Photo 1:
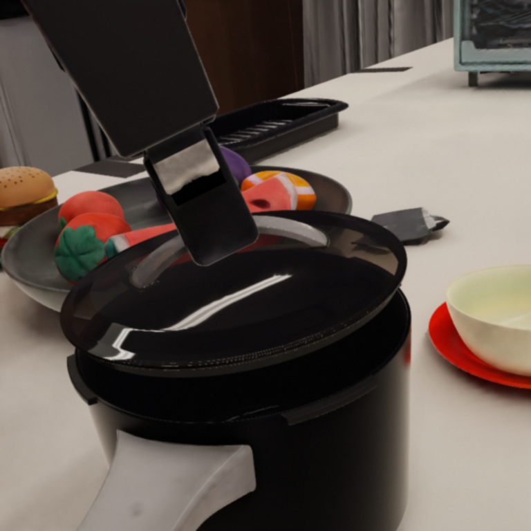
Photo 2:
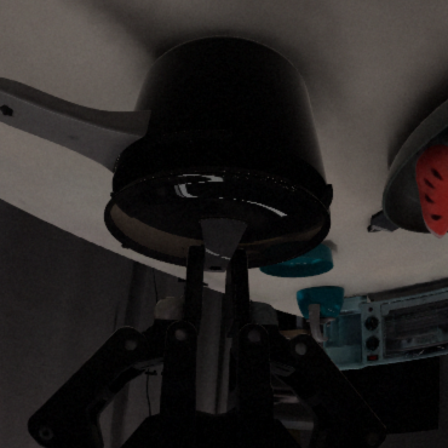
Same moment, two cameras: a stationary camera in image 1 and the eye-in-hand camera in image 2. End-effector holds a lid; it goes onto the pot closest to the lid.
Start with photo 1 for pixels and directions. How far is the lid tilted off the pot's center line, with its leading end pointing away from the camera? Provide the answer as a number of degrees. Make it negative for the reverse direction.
-1
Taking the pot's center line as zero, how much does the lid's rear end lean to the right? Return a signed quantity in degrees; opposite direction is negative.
-2
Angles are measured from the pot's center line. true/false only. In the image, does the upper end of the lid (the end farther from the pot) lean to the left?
true
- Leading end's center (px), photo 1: [235, 283]
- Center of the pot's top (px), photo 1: [241, 316]
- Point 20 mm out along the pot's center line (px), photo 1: [232, 263]
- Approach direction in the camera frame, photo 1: [0.12, 0.91, 0.41]
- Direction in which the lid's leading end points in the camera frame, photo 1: [0.16, 0.90, 0.40]
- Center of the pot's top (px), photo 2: [219, 205]
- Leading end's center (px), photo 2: [216, 228]
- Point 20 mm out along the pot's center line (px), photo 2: [217, 241]
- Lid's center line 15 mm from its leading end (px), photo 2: [215, 256]
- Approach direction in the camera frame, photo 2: [0.07, -0.86, 0.51]
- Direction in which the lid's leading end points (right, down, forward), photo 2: [0.05, -0.84, 0.54]
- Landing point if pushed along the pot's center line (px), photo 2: [218, 205]
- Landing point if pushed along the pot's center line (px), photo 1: [240, 317]
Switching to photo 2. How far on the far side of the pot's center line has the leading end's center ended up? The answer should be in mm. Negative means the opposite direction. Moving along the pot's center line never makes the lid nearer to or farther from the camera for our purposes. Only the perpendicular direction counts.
-0.4
